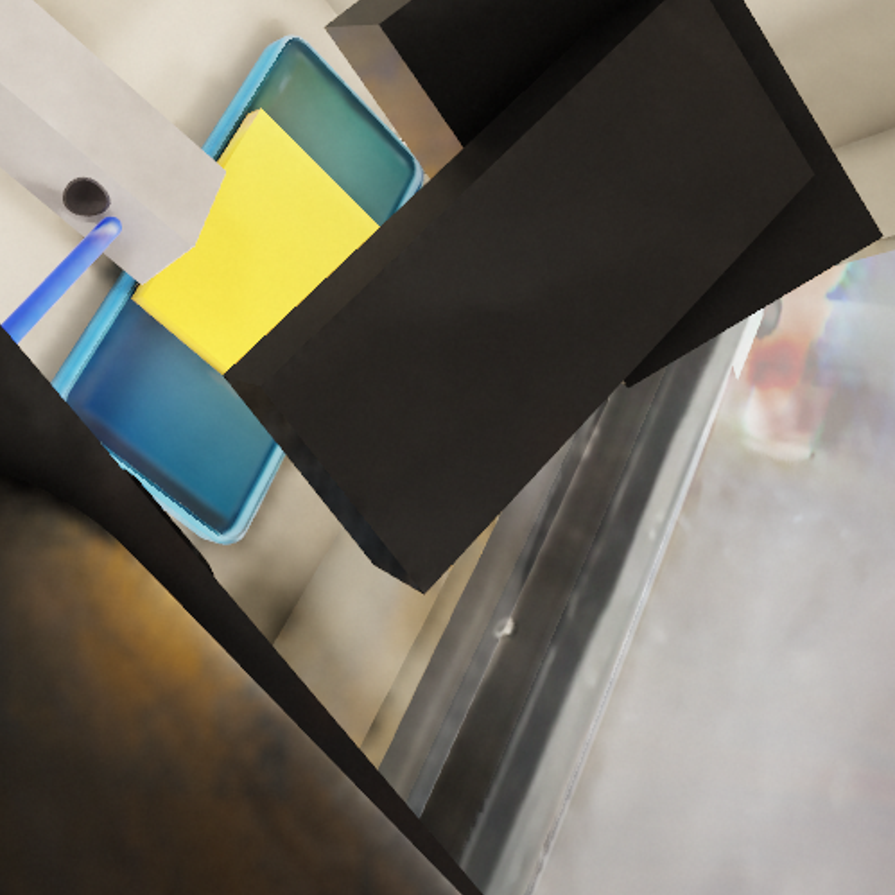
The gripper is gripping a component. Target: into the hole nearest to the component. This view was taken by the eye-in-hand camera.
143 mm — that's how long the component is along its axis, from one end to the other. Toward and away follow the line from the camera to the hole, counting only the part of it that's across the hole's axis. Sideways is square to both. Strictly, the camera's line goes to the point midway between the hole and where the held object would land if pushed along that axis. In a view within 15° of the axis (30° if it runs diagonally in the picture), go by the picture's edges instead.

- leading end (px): (114, 222)
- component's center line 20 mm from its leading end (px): (73, 265)

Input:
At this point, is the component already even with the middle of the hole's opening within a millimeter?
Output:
yes
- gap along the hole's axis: 0.5 mm
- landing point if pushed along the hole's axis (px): (114, 221)

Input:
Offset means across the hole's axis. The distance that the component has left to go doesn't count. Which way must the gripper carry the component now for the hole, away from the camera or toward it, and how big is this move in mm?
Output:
Toward the camera, 1.7 mm.

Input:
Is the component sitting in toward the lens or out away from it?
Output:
out

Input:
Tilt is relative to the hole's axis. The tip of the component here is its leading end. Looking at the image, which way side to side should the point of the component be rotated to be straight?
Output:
Left

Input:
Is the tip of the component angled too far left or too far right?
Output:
Too far right

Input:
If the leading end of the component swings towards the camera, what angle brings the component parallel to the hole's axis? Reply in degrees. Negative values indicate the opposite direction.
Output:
-5

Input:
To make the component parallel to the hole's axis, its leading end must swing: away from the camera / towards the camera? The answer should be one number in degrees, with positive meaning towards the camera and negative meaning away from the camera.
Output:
-5
